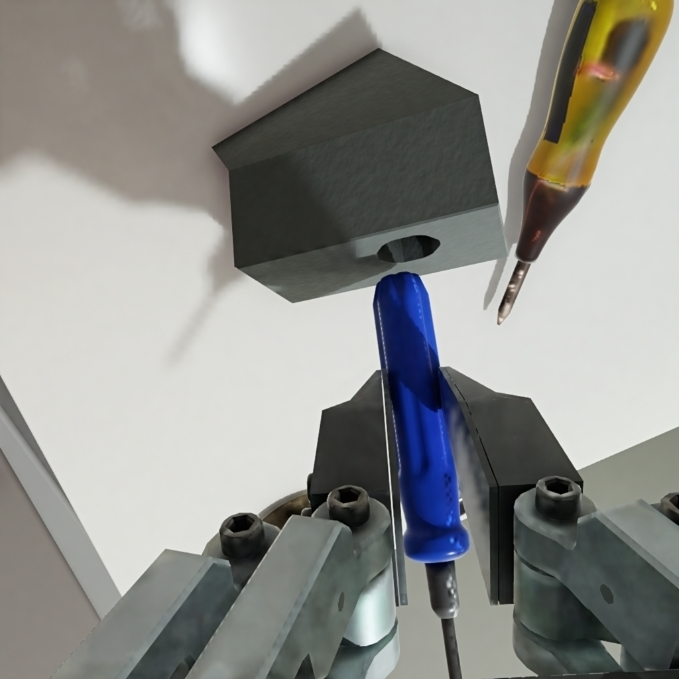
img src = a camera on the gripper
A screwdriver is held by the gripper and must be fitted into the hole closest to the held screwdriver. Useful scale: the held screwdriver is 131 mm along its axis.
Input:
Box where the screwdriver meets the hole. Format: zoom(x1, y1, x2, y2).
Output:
zoom(260, 180, 530, 450)
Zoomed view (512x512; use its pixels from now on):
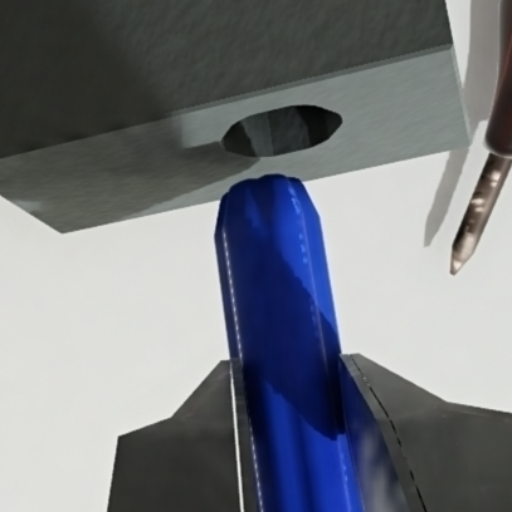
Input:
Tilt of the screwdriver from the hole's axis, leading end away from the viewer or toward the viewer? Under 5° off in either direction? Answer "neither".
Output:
neither
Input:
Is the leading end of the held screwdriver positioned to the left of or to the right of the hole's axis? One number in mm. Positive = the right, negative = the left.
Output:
-3.5
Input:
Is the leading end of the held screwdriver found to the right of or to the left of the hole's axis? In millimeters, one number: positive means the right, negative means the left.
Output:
-3.5
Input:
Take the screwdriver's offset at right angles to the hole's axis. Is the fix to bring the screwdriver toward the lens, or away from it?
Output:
Toward the lens, 2.7 mm.
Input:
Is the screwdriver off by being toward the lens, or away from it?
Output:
Away from the lens, 2.7 mm.
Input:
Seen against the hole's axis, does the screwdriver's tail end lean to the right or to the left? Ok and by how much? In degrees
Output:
right, 0.5°
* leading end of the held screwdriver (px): x=260, y=184
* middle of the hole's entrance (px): x=280, y=132
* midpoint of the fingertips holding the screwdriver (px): x=288, y=374
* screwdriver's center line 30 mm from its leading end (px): x=293, y=407
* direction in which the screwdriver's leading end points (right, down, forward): [-0.11, -0.97, 0.23]
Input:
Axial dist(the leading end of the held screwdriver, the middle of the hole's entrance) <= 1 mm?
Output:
no
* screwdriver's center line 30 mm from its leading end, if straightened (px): x=291, y=406
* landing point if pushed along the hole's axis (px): x=255, y=144
